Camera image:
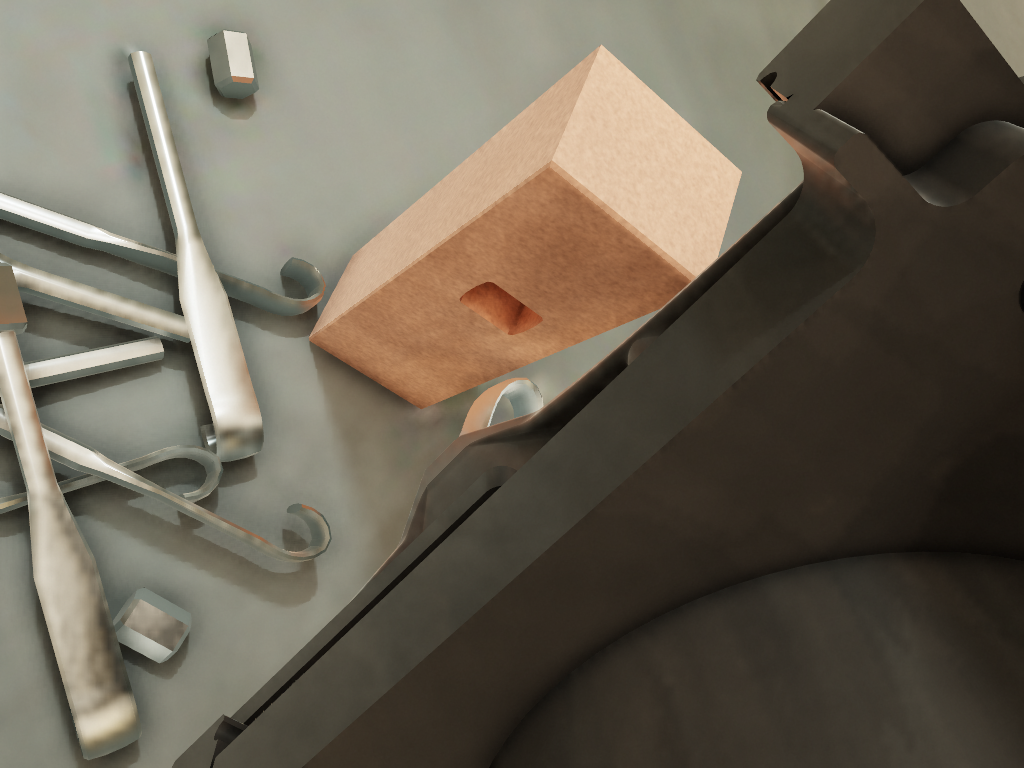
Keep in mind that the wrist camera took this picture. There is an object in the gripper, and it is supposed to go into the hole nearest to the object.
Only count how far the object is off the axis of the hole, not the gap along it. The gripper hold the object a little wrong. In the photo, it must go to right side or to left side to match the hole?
Left side
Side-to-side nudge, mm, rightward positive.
-9.6 mm
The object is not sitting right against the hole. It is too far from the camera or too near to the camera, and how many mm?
Too far from the camera, by 17.2 mm.
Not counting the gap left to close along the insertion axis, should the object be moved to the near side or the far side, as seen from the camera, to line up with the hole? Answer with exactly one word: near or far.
near
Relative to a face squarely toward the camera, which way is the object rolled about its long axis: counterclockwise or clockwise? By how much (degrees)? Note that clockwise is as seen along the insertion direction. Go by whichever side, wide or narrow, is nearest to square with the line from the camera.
Clockwise, 24°
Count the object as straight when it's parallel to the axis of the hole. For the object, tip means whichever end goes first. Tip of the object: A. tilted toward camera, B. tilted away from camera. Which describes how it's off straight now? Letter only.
B
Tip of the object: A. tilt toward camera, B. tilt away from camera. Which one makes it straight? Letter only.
A
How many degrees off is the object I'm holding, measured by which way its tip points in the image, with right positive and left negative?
3°
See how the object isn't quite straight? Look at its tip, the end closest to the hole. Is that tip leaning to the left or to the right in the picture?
Right
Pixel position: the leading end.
(520, 385)
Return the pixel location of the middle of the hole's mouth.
(500, 309)
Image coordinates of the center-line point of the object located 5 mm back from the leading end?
(511, 404)
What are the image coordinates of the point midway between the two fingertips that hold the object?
(460, 462)
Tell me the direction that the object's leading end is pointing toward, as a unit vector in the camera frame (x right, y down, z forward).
[0.36, -0.79, 0.50]
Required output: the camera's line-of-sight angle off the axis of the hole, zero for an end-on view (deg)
59°
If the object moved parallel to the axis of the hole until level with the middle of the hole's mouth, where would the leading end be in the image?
(528, 364)
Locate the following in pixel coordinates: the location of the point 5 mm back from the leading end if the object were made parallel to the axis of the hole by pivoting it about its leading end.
(512, 405)
